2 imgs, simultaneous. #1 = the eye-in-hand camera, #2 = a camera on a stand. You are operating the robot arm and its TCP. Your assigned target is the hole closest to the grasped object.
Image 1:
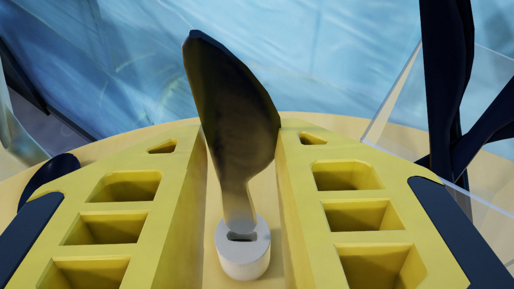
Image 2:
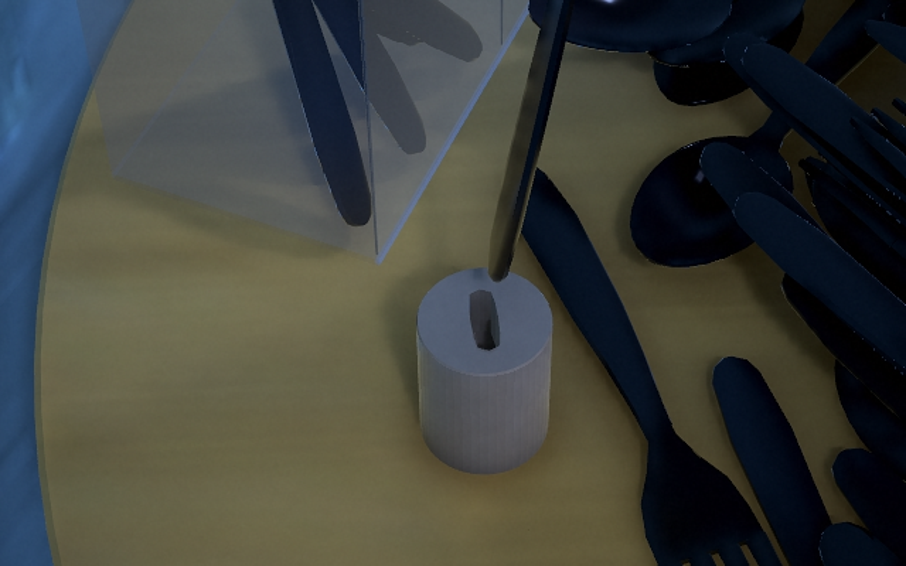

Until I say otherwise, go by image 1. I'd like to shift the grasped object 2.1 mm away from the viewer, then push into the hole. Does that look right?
Not yet. Swing the grasped object's rear end 9 degrees away from the viewer, pivoting on its leading end. Then make that move, and guide it straight in.
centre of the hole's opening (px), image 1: x=242, y=236
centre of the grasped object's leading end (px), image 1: x=242, y=230
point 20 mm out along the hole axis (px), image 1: x=240, y=221
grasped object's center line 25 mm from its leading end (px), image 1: x=241, y=220
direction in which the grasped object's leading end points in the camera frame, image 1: [-0.02, 0.34, 0.94]
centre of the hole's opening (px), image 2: x=484, y=319
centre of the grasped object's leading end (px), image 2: x=494, y=273
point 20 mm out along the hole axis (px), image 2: x=484, y=256
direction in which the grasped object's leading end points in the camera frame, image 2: [-0.14, 0.66, 0.73]
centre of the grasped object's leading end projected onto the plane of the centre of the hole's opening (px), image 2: x=494, y=316
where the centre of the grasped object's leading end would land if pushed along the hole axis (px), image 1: x=243, y=240
